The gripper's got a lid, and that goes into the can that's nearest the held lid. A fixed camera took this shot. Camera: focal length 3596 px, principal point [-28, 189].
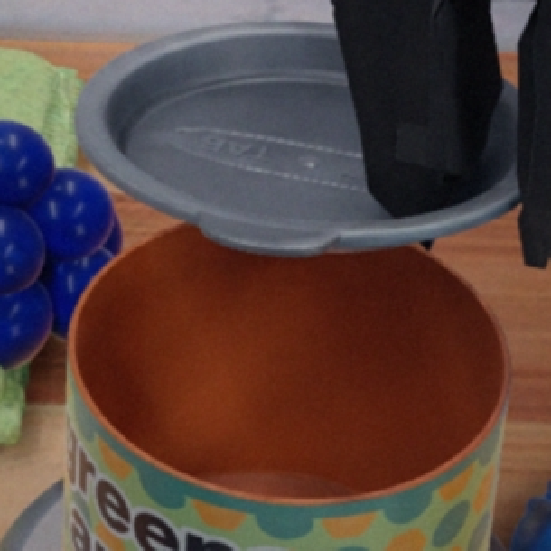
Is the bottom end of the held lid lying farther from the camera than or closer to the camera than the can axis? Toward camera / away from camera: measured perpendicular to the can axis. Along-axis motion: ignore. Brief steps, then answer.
Leading end at [309, 165], can at [288, 350]
Gap along the axis ≈ 28.3 mm
Pushed straight in, it lands at [292, 318]
Its miss has a component of 31.8 px farther from the camera
Scale that way ≈ 4.58 px/mm
Offset = 31.8 / 4.58 = 6.9 mm
=> farther
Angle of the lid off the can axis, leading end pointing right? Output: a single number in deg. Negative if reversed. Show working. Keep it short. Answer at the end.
Leading end at [309, 165]
10 mm back along its center line: [314, 100]
If it were straight, that would be at [315, 108]
The difference has a component of 1.5 px left
At about 7.31 px/mm, that's 1.5 / 7.31 = 0.2 mm
Its rear end leans asin(0.2 / 10) = 1° that way, so its leading end points right
=> 1
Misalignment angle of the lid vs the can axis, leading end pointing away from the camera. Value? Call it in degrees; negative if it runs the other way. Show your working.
Leading end at [309, 165]
10 mm back along its center line: [314, 100]
If it were straight, that would be at [315, 108]
The difference has a component of 8.4 px farther from the camera
At about 4.41 px/mm, that's 8.4 / 4.41 = 1.9 mm
Its rear end leans asin(1.9 / 10) = 11° that way, so its leading end points closer to the camera
=> -11
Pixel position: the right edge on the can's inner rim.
[504, 374]
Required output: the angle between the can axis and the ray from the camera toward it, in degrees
49
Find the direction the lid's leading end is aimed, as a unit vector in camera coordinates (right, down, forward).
[-0.03, 0.88, 0.47]
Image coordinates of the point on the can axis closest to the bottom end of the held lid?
[305, 196]
